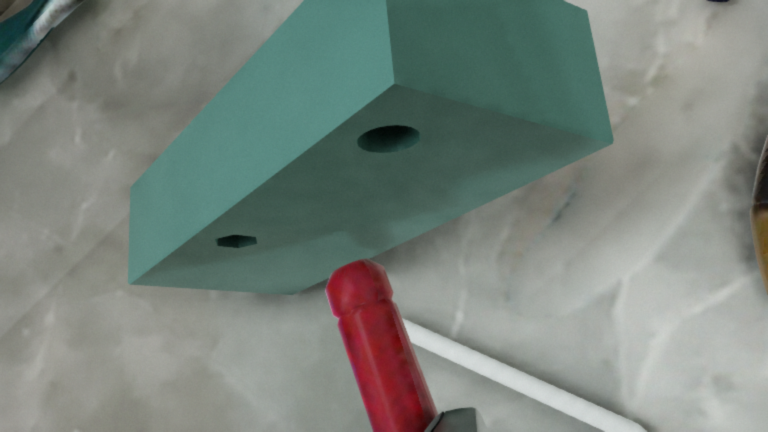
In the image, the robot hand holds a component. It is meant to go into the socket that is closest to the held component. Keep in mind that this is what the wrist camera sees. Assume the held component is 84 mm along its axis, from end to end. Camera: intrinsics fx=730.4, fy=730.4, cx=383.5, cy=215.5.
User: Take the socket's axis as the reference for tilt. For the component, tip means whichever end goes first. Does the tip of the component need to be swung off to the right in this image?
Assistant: Yes.
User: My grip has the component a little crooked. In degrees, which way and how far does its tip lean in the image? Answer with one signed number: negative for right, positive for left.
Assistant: 15°
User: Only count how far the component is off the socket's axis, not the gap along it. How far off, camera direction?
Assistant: 10 mm too close to the camera.
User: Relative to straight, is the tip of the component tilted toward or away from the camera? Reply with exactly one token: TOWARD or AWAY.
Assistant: TOWARD
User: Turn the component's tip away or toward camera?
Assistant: away
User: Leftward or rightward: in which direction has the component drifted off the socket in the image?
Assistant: Leftward
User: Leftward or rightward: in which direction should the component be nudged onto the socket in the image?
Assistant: Rightward
